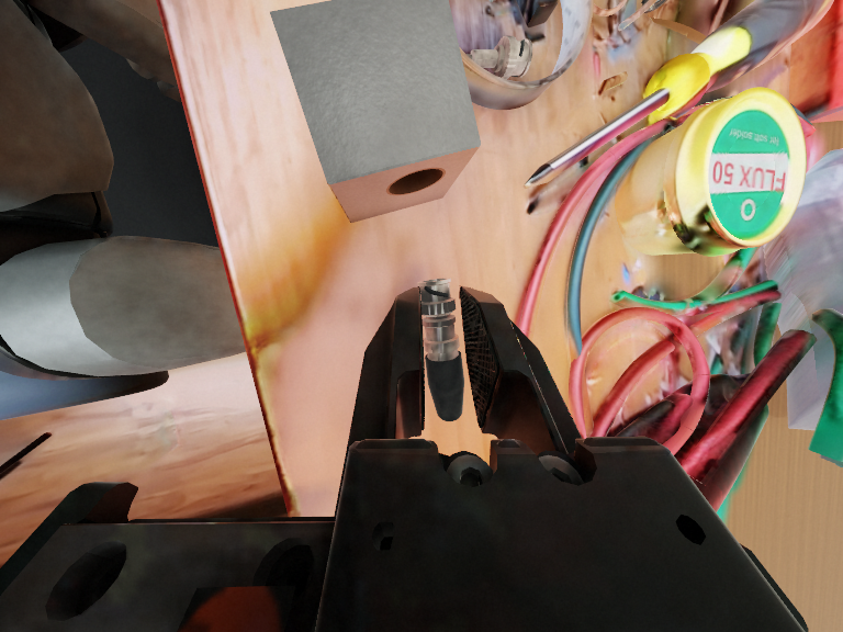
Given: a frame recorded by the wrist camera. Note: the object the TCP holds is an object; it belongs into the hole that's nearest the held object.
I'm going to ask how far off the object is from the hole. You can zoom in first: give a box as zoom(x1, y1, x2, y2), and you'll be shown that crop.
zoom(260, 60, 580, 380)
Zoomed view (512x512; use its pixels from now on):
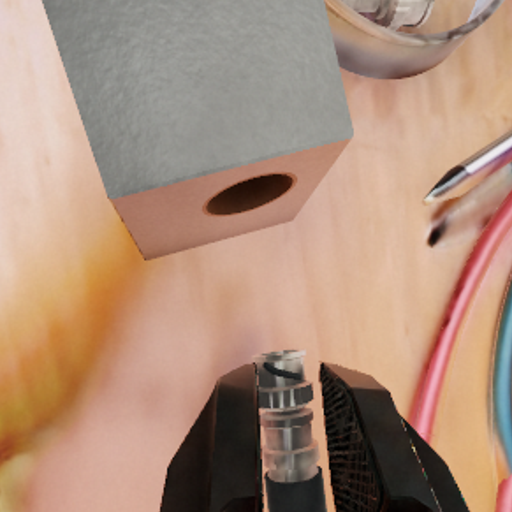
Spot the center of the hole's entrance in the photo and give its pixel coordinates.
(249, 196)
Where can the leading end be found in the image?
(278, 352)
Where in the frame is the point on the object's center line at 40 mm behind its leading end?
(296, 504)
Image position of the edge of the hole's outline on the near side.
(246, 180)
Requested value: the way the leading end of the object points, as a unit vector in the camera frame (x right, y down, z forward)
[-0.13, -0.97, -0.20]
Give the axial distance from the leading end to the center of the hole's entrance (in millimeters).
35.1 mm
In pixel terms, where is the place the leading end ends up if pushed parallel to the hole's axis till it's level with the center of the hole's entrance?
(236, 204)
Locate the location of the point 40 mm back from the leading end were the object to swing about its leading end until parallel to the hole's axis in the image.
(320, 500)
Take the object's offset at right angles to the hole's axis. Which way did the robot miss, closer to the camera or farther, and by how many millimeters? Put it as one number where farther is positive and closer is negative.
+2.7 mm
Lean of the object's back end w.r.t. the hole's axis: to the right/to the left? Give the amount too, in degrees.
Left, 9 degrees
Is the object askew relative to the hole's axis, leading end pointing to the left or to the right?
Right
